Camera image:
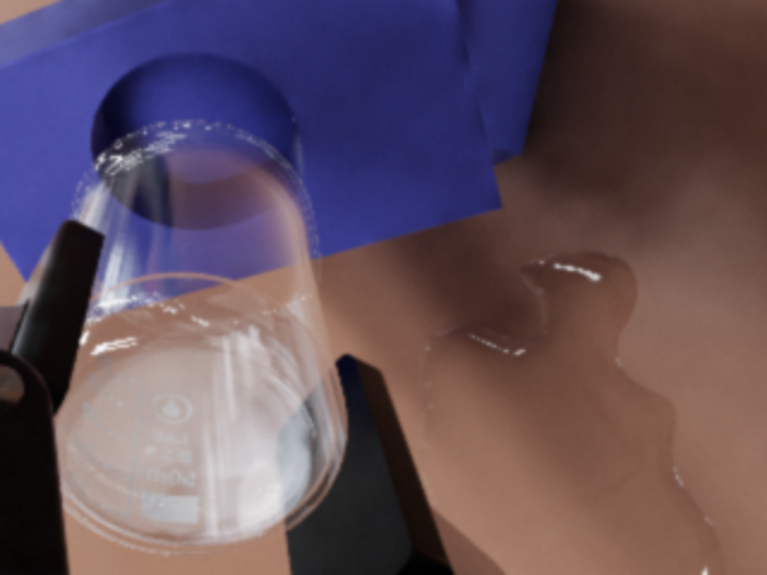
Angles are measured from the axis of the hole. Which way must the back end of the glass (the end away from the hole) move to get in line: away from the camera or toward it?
Away from the camera
